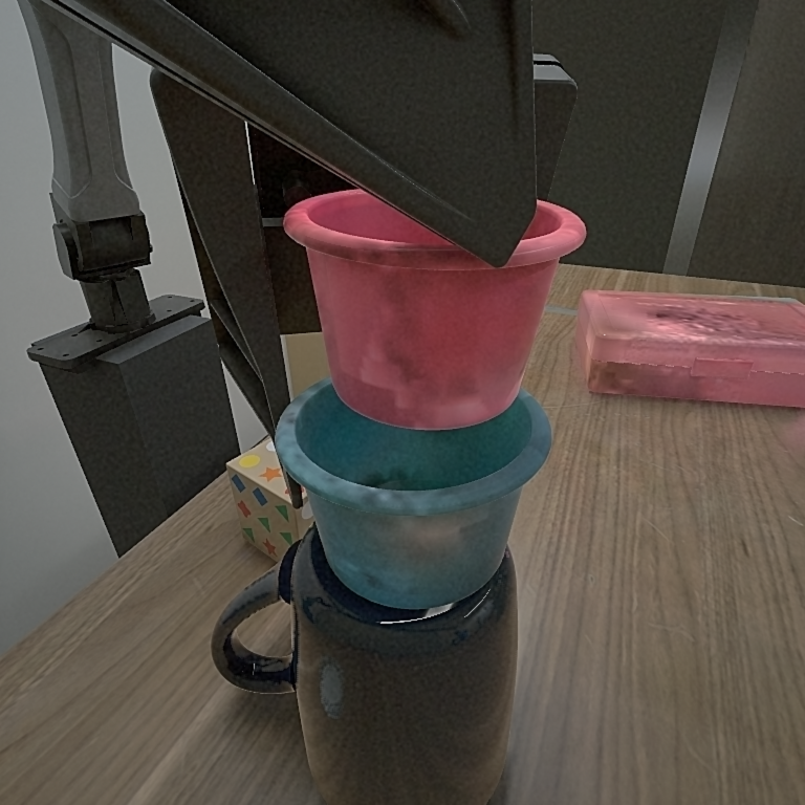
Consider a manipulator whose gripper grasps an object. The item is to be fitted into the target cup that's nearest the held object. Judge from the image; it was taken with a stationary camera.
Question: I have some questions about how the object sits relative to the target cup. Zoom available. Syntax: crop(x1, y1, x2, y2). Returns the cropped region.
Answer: crop(140, 120, 600, 580)
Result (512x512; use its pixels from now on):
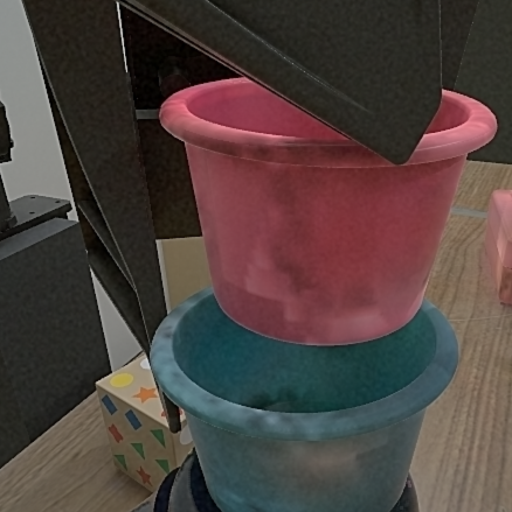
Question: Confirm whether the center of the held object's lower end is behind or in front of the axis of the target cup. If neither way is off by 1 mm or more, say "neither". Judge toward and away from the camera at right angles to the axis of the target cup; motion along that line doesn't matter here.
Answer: Behind
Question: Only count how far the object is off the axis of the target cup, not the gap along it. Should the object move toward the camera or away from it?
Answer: toward
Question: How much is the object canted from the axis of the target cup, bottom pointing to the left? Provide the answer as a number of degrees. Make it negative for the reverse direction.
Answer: 2
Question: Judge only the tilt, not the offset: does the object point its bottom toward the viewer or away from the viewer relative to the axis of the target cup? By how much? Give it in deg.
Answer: Away, 2 degrees
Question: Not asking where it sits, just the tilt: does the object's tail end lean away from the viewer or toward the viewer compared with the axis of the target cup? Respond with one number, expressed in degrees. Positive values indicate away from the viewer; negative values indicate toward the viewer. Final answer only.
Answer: -2
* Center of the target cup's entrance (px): (303, 329)
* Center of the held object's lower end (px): (317, 289)
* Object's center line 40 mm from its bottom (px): (325, 131)
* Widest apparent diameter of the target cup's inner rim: 261 px
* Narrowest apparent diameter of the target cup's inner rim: 140 px
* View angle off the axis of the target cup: 58 degrees
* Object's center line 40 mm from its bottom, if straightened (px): (318, 130)
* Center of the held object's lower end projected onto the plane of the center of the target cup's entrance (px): (317, 313)
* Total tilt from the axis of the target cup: 3 degrees
